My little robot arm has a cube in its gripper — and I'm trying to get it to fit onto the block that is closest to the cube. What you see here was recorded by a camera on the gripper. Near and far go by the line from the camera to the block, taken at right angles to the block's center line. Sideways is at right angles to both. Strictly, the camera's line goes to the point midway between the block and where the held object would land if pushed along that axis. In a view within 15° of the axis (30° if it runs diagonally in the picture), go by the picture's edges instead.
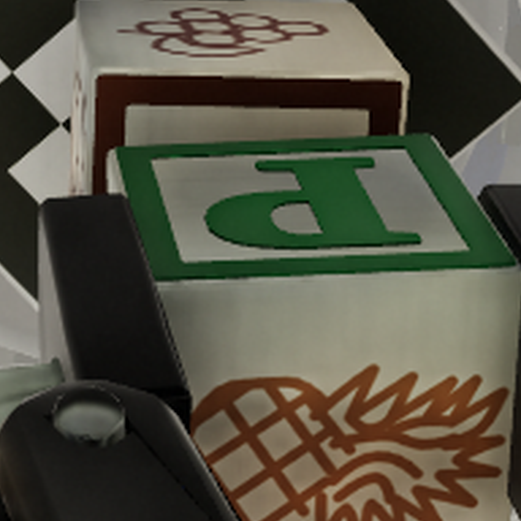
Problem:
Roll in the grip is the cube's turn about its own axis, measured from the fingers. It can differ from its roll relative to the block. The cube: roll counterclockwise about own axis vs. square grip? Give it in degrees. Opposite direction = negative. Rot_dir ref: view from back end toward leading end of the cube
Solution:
1
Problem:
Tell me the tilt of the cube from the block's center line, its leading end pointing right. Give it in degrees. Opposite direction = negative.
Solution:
0
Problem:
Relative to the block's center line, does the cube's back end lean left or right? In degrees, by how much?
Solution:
0 degrees
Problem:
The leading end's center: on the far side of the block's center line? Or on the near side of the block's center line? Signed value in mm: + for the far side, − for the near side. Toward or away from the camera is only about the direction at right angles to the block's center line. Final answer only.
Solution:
5.0
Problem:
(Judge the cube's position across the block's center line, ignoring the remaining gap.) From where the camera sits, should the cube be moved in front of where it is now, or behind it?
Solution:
in front
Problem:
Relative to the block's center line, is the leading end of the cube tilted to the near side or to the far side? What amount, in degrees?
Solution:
4 degrees to the near side
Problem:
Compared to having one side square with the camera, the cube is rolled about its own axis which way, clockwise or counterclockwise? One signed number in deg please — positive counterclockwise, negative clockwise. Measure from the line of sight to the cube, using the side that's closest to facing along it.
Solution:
-20
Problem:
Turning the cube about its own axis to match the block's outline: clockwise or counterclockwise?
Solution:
clockwise
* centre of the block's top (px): x=241, y=222
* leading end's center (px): x=268, y=286
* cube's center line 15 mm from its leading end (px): x=297, y=361
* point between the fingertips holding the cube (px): x=296, y=293
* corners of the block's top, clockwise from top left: x=88, y=65, x=413, y=72, x=388, y=373, x=76, y=366
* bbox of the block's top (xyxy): [76, 65, 413, 373]
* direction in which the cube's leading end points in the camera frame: [-0.02, -0.34, 0.94]
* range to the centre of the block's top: 19.1 cm
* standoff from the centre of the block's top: 4.7 mm
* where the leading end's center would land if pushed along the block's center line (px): x=261, y=268
